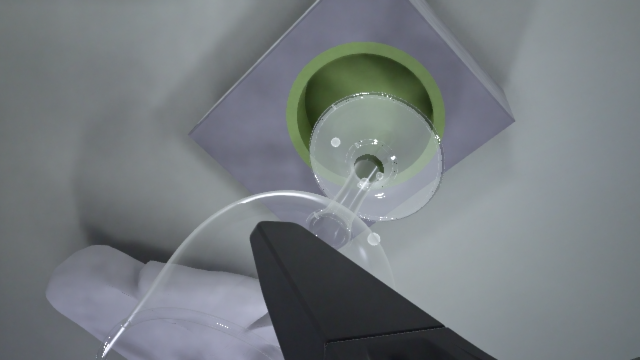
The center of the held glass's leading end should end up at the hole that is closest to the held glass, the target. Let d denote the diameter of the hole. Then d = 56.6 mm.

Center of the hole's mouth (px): [363, 120]
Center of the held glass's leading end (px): [375, 158]
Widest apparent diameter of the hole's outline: 137 px
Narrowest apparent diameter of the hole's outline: 127 px
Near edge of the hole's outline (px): [376, 54]
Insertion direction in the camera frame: [0.16, -0.47, 0.87]
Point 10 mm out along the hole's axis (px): [361, 130]
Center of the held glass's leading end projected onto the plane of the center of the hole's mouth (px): [376, 146]

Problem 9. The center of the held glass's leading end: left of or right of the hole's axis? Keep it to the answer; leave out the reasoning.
Right

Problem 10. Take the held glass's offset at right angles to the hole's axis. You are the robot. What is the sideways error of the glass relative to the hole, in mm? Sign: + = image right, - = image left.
+7.4 mm

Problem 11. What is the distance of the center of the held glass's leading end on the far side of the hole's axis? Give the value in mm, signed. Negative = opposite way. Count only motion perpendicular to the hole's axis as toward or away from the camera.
+10.6

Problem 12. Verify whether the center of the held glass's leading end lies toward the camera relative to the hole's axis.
No

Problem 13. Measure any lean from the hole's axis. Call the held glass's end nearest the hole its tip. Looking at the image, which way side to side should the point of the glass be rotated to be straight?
Left

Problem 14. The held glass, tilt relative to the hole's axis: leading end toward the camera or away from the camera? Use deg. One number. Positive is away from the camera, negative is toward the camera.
+3.3

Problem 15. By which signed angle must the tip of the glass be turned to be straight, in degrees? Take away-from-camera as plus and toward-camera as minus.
-3.3°
